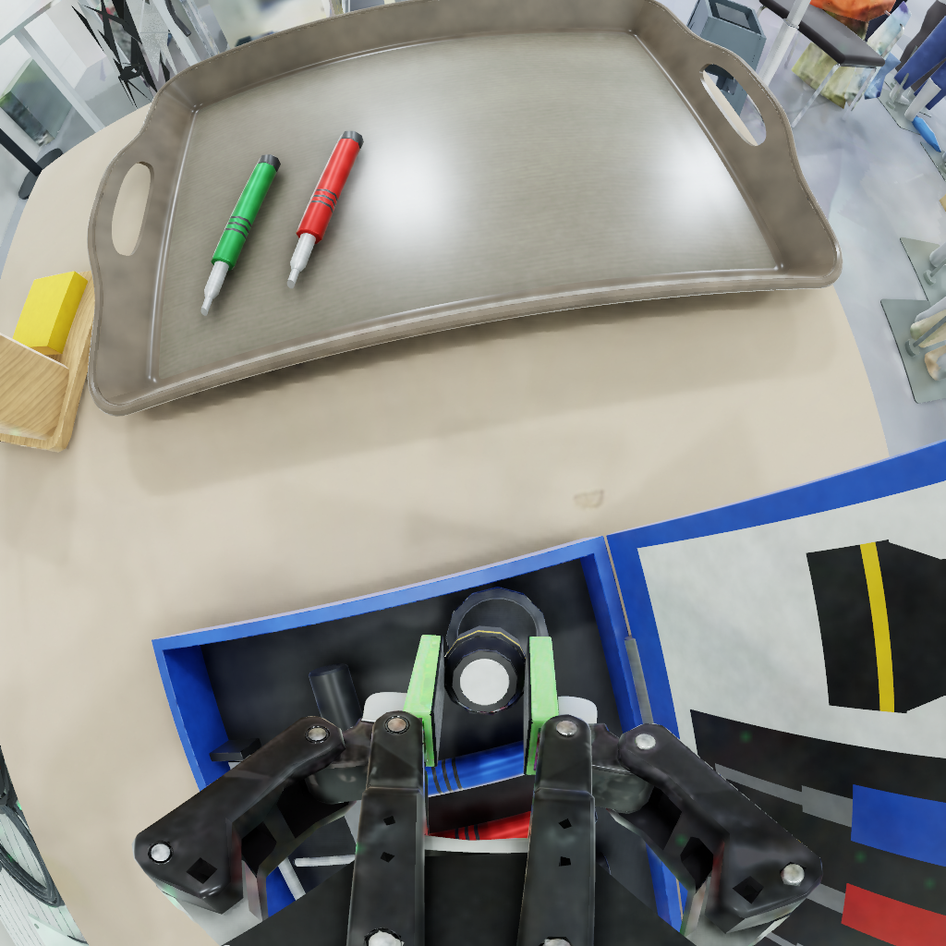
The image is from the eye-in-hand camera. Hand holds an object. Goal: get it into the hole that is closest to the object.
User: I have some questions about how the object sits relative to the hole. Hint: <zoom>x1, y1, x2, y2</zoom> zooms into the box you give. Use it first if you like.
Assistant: <zoom>350, 540, 580, 770</zoom>
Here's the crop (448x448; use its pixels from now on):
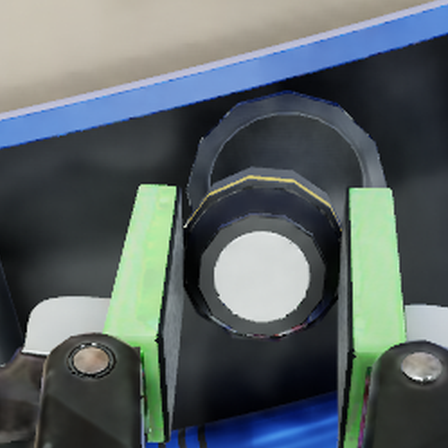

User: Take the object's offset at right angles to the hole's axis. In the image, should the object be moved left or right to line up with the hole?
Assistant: Right

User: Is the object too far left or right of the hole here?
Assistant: left

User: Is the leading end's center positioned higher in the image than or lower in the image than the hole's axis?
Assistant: lower

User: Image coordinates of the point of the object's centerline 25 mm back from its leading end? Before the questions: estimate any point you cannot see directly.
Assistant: (261, 278)

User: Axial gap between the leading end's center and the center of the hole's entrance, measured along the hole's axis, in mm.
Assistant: Can't tell exactly when looking along the axis: about 0 to 15 mm. A side view would settle it.

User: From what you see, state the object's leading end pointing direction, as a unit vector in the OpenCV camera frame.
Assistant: [0.05, 0.17, 0.98]

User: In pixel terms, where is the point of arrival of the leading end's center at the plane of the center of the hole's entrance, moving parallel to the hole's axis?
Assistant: (265, 227)

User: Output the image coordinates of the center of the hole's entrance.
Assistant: (287, 192)

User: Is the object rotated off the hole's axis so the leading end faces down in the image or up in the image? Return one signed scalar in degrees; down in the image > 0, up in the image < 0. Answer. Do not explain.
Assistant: 0.5

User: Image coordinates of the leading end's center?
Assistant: (265, 242)
